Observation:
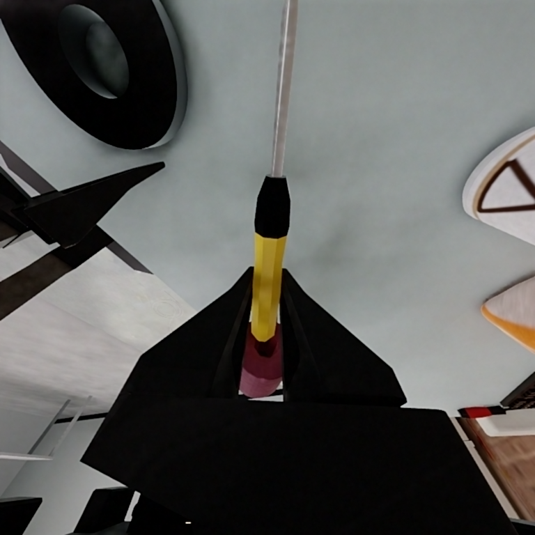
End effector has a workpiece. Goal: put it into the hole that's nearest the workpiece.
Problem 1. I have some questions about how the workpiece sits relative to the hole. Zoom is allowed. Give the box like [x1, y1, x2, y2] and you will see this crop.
[210, 260, 330, 380]
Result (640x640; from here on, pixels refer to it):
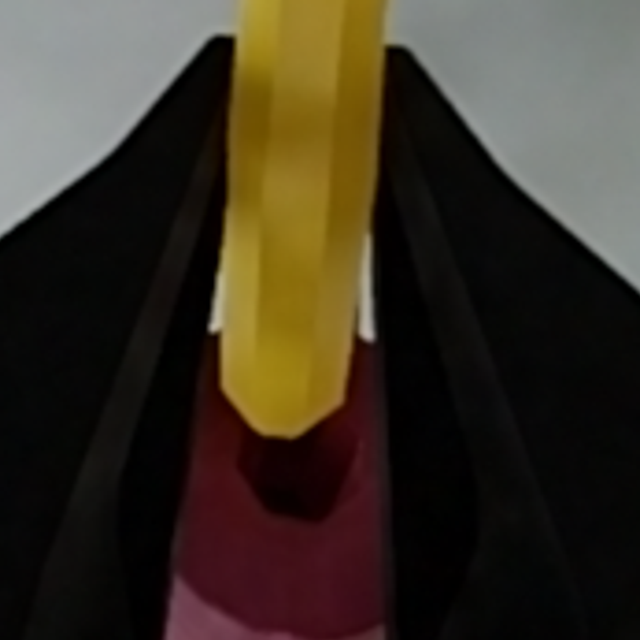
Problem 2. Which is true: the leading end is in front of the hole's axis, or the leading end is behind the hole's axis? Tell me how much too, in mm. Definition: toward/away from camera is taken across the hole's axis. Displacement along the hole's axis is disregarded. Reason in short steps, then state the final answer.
Leading end at (282, 402), hole at (301, 454)
Gap along the axis ≈ 1.8 mm
Pushed straight in, it lands at (280, 408)
Its miss has a component of 34.1 px away from the viewer
Scale that way ≈ 5.99 px/mm
Offset = 34.1 / 5.99 = 5.7 mm
Final answer: Behind, 5.7 mm
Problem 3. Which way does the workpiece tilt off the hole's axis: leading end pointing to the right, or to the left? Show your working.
Leading end at (282, 402)
50 mm back along its center line: (299, 184)
If it were straight, that would be at (354, 192)
The difference has a component of 54.0 px to the left
At about 8.04 px/mm, that's 54.0 / 8.04 = 6.7 mm
Its tail end leans asin(6.7 / 50) = 8° that way, so its leading end points to the right
Final answer: Right
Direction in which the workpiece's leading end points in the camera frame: [-0.06, 0.78, 0.62]
